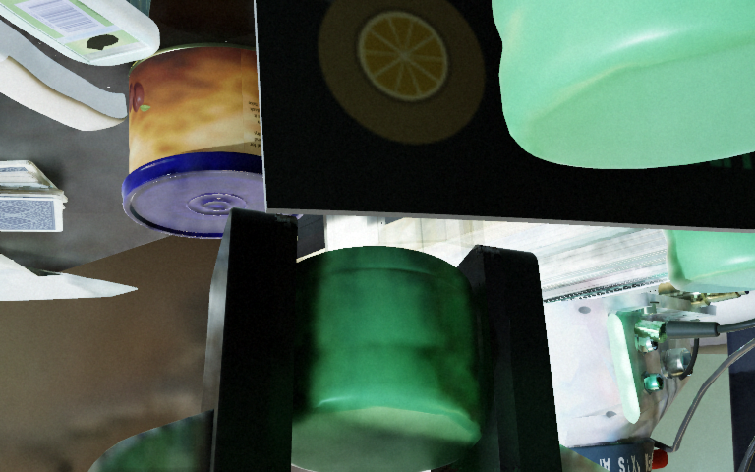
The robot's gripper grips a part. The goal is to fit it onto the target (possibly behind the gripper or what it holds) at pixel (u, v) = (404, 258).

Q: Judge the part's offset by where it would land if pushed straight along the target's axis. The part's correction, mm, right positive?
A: 4.5 mm
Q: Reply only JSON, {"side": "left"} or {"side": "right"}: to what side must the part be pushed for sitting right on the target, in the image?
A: {"side": "right"}
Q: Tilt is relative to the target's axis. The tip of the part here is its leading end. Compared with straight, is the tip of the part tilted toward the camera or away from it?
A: The tip is tilted 20° away from the camera.
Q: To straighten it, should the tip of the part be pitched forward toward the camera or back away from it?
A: The tip should be pitched forward toward the camera.
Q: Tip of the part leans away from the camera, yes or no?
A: Yes
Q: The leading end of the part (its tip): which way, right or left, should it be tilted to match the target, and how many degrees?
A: Left, 2°
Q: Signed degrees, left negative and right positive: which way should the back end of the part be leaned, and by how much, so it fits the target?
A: +2°
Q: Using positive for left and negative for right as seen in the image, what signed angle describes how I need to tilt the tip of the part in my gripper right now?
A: 2°
